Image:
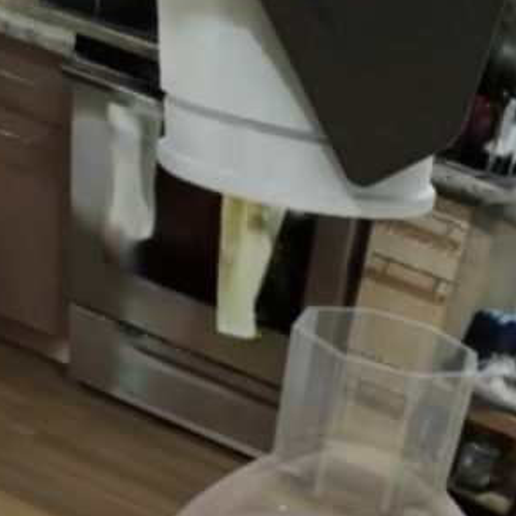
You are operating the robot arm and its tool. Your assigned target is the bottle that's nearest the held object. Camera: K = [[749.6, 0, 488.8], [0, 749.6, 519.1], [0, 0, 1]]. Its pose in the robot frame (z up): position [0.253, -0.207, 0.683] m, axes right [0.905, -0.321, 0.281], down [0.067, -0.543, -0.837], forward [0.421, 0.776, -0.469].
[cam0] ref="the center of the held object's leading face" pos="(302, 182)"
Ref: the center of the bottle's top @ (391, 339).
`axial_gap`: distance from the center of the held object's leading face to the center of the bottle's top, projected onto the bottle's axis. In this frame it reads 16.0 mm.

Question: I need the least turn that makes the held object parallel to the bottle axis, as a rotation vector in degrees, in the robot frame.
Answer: [-1, 6, 0]
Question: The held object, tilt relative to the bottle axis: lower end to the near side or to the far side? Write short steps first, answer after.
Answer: If it were straight, the held object would be seen about 82° from end-on
It's seen about 80° from end-on
Its rear end leans 82 - 80 = 2° to the near side, so its lower end points to the far side
=> Far side
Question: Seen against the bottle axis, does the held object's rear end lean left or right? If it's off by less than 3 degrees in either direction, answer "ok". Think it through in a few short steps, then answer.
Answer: Lower end at (302, 182)
10 mm back along its center line: (307, 88)
If it were straight, that would be at (316, 90)
The difference has a component of 8.8 px left
At about 9.32 px/mm, that's 8.8 / 9.32 = 0.9 mm
Its rear end leans asin(0.9 / 10) = 5° that way, so its lower end points right
=> Left
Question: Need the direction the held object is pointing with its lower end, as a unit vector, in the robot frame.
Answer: [0.10, 0.02, -0.99]
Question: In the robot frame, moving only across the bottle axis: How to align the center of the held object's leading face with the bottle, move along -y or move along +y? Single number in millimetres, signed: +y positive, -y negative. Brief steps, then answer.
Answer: Move right ≈ 14.5 mm, along [0.98, -0.22, 0.00]
Move to the far side ≈ -0.6 mm, along [0.22, 0.98, 0.00]
y: 14.5 × -0.22 + -0.6 × 0.98 = -3.8 mm
=> -3.8
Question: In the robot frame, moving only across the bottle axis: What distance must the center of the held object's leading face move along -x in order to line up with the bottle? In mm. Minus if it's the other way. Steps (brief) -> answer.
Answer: Move right ≈ 14.5 mm, along [0.98, -0.22, 0.00]
Move to the far side ≈ -0.6 mm, along [0.22, 0.98, 0.00]
x: 14.5 × 0.98 + -0.6 × 0.22 = 14.1 mm
=> -14.1
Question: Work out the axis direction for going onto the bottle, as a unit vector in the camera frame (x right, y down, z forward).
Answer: [-0.28, 0.84, 0.47]
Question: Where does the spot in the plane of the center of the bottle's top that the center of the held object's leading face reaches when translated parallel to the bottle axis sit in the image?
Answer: (282, 310)
